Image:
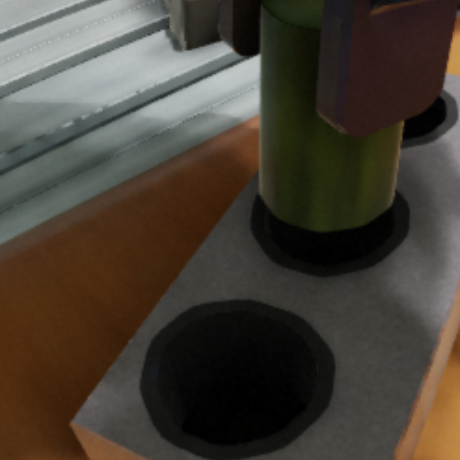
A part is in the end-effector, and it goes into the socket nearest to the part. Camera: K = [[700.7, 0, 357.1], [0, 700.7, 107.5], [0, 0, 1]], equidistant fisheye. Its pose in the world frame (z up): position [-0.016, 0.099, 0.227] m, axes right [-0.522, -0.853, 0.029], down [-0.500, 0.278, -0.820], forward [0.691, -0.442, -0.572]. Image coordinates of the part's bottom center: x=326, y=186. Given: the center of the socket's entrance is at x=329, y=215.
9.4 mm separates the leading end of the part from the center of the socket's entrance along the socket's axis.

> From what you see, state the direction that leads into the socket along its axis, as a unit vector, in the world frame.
[0.00, 0.00, -1.00]

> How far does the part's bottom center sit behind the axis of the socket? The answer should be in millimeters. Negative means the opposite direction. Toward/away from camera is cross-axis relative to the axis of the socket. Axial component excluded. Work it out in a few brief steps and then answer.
Bottom at x=326, y=186, socket at x=329, y=215
Gap along the axis ≈ 9.4 mm
Pushed straight in, it lands at x=326, y=220
Its miss has a component of 4.9 px toward the viewer
Scale that way ≈ 3.31 px/mm
Offset = 4.9 / 3.31 = 1.5 mm
So: -1.5

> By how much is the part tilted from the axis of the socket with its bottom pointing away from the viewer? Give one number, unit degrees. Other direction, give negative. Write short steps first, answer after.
If it were straight, the part would be seen about 49° from end-on
It's seen about 53° from end-on
Its back end leans 53 - 49 = 4° away from the viewer, so its bottom points toward the viewer
So: -4

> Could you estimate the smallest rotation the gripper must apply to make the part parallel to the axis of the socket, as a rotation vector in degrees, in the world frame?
[-4, -2, 0]

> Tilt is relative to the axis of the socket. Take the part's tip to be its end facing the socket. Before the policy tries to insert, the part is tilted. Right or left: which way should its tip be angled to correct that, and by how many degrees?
Right, 3 degrees
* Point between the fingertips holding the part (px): x=323, y=71
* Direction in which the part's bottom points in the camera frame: [-0.08, 0.86, 0.51]
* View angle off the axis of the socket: 46 degrees
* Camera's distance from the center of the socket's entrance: 14.7 cm
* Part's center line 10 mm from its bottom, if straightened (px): x=326, y=147
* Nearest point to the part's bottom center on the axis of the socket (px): x=329, y=181
